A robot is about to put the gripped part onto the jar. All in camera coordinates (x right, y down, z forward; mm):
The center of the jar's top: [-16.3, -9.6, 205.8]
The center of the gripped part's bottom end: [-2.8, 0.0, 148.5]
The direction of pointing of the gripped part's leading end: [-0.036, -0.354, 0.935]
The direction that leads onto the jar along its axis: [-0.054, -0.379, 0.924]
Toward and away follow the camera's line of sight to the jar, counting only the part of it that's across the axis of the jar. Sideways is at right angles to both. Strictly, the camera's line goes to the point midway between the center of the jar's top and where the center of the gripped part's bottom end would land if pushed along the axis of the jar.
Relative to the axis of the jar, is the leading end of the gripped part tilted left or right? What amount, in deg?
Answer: right, 1°

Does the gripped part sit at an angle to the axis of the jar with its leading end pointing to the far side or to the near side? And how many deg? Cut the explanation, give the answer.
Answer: far side, 2°

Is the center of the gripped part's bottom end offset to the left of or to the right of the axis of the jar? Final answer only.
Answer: right

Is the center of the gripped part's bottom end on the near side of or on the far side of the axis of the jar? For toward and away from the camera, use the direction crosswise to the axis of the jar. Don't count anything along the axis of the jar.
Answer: near side
